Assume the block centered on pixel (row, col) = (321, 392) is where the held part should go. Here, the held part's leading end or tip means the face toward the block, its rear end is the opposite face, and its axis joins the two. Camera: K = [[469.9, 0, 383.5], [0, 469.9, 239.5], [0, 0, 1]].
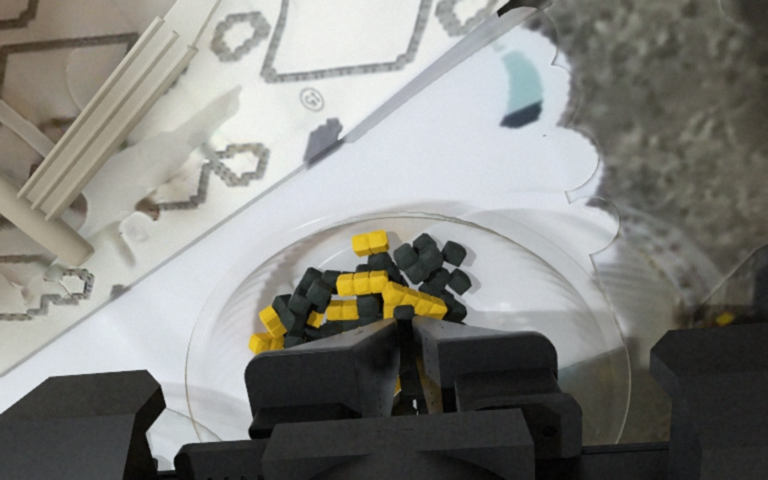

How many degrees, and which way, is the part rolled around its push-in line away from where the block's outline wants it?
6.2° counterclockwise.

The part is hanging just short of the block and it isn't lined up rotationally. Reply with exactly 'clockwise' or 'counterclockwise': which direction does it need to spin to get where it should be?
clockwise

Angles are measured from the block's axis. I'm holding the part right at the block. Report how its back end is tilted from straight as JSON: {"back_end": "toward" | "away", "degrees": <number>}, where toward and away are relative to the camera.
{"back_end": "toward", "degrees": 9.7}

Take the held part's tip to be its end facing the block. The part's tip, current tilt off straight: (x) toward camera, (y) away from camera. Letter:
y

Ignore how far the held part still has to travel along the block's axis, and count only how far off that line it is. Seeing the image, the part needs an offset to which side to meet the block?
The left

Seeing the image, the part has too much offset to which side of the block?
The right

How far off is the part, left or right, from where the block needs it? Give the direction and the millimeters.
5.9 mm right
